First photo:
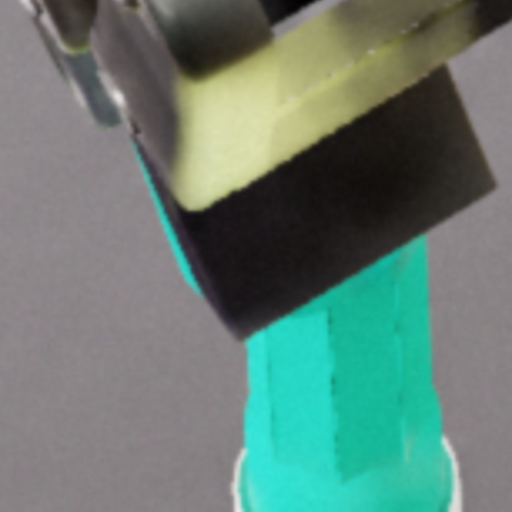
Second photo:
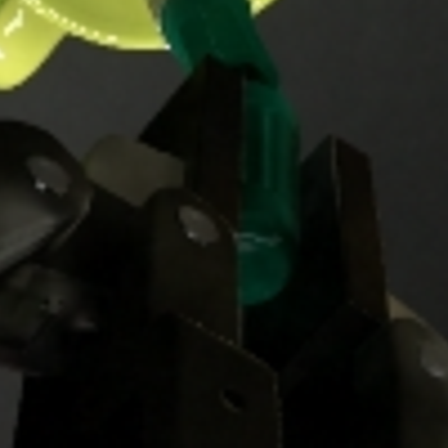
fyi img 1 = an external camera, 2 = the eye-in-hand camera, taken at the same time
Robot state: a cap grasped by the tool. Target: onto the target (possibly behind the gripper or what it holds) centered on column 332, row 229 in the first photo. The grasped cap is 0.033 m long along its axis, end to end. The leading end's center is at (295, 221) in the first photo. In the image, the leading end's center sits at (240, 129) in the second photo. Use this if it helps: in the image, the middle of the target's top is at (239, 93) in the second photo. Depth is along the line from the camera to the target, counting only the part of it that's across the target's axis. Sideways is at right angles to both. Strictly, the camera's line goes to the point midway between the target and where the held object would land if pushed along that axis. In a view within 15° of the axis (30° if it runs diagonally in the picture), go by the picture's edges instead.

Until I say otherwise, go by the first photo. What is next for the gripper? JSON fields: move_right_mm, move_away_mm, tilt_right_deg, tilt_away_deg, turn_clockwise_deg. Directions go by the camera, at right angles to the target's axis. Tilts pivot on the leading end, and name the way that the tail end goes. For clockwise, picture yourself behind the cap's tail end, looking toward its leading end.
{"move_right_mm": 2.6, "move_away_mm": 2.7, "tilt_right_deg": 12, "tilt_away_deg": 0, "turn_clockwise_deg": 0}
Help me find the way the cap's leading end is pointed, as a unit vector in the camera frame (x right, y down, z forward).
[0.26, 0.61, 0.75]
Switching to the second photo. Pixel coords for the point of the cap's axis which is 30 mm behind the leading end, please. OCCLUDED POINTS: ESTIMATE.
(241, 254)
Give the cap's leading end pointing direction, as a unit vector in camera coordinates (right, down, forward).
[0.08, -0.46, 0.89]
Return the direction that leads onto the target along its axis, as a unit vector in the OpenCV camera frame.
[-0.10, -0.36, 0.93]
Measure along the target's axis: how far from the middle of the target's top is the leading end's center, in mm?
4.9 mm
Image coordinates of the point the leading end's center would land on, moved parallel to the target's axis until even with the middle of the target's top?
(234, 115)
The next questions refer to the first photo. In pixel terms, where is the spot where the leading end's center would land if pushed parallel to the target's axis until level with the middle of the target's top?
(298, 262)
